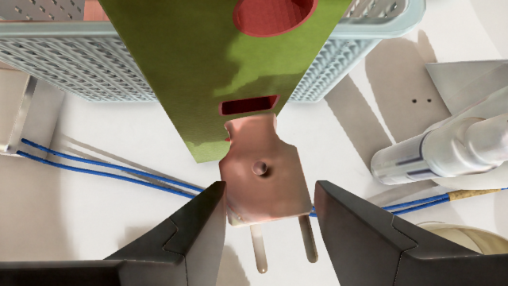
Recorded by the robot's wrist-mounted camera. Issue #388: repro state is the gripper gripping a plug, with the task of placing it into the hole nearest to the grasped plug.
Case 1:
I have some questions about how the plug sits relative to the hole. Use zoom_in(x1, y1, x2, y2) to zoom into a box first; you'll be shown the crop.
zoom_in(150, 46, 390, 286)
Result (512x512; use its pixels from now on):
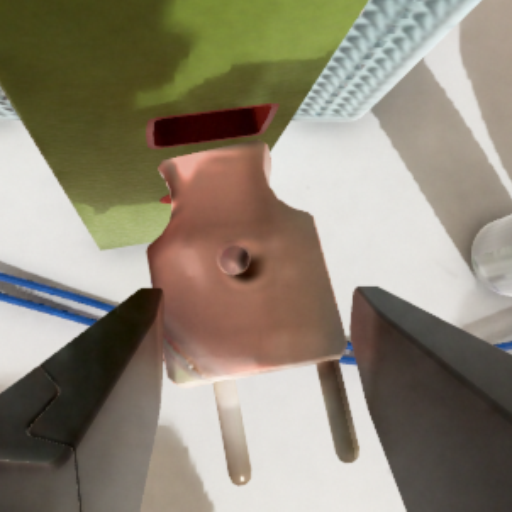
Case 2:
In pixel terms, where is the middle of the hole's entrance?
(210, 127)
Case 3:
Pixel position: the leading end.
(215, 161)
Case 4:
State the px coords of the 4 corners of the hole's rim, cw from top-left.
(153, 120), (274, 104), (258, 133), (153, 148)
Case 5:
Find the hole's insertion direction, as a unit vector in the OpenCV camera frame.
[-0.18, -0.97, 0.19]
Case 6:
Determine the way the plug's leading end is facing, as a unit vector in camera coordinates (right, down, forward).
[-0.17, -0.92, 0.36]
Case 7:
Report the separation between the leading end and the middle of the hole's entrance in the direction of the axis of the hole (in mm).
7
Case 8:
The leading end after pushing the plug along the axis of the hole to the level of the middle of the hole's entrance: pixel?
(209, 127)
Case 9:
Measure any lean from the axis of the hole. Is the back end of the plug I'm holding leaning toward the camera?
Yes.
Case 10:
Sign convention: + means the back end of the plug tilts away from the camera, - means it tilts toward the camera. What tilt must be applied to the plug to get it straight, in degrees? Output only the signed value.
+10
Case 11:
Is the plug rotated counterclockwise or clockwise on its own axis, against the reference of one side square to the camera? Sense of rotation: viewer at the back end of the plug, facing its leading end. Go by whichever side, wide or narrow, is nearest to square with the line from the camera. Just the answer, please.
counterclockwise
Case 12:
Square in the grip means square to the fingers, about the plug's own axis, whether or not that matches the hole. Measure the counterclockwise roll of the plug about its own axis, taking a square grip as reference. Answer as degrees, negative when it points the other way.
10
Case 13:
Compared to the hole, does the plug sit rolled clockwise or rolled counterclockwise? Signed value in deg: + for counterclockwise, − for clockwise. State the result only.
14
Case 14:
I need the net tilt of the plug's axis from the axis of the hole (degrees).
10
